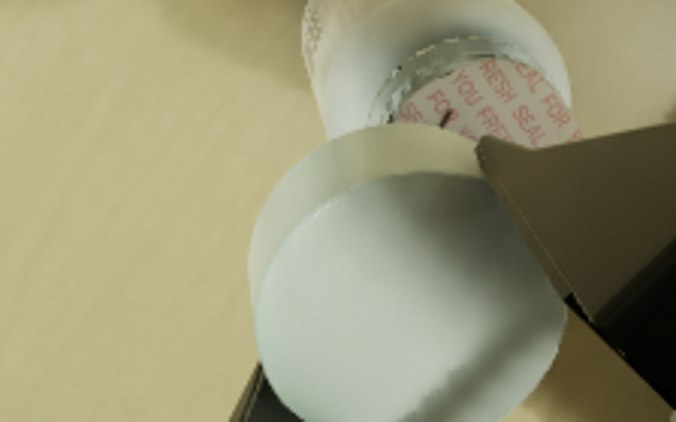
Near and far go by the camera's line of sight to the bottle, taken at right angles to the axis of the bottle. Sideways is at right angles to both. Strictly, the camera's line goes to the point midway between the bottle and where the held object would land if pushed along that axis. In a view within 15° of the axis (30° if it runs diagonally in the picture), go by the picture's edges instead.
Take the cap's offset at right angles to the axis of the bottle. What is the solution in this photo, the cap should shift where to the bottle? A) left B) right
B
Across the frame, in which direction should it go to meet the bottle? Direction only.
right
